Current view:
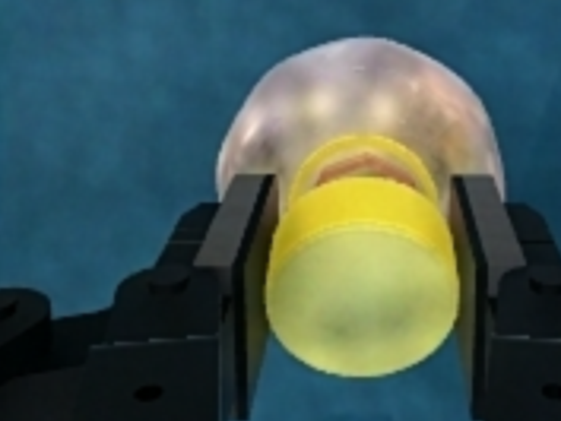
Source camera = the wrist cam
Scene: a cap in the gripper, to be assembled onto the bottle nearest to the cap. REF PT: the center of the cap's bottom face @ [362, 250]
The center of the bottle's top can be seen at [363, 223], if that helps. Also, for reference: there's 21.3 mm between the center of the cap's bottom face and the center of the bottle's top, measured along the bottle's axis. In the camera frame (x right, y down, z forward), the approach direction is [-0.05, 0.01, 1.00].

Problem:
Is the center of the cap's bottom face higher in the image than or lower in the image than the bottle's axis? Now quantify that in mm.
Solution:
Lower, 0.3 mm

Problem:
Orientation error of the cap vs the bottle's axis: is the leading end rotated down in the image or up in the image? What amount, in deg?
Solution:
Up, 24.3 degrees

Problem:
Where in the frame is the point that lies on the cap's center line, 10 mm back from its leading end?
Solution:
[362, 290]

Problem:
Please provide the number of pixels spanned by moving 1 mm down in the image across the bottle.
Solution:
5.4

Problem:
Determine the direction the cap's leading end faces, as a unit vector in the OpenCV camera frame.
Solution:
[-0.04, -0.41, 0.91]

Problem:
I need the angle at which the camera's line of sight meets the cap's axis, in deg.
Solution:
36.6 degrees

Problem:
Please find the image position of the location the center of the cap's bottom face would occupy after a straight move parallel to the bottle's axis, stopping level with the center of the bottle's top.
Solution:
[361, 225]

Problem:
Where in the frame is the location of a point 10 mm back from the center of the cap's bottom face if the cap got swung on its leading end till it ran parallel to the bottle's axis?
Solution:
[362, 264]

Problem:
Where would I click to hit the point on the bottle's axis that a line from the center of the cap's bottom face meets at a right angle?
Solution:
[364, 248]
